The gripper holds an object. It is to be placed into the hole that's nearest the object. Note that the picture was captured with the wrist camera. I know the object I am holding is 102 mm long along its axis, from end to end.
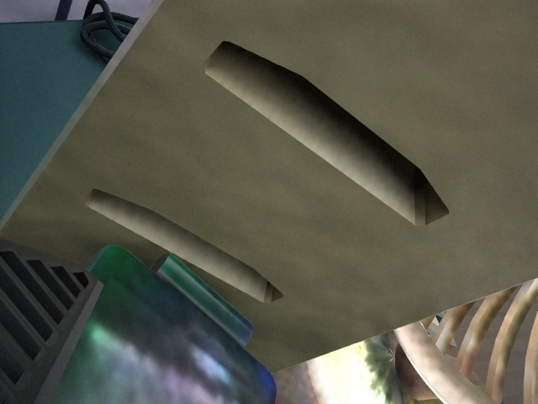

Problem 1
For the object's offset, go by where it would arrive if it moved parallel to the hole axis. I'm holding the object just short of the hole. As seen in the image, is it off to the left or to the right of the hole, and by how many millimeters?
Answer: To the right, 5.1 mm

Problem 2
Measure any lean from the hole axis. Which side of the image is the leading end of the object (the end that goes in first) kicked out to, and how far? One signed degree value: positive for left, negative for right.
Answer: -3°

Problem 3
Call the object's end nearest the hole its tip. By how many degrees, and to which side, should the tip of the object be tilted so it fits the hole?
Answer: 3° to the left

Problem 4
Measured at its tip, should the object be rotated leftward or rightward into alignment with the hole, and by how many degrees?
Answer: Leftward, 3°

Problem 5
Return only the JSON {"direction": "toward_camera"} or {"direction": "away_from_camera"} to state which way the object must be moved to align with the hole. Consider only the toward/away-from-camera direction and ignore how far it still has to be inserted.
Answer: {"direction": "toward_camera"}

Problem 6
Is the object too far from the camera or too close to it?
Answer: Too far from the camera, by 6.7 mm.

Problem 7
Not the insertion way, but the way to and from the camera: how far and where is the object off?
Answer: 6.7 mm too far from the camera

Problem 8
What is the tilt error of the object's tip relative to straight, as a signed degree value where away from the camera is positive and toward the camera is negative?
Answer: +22°
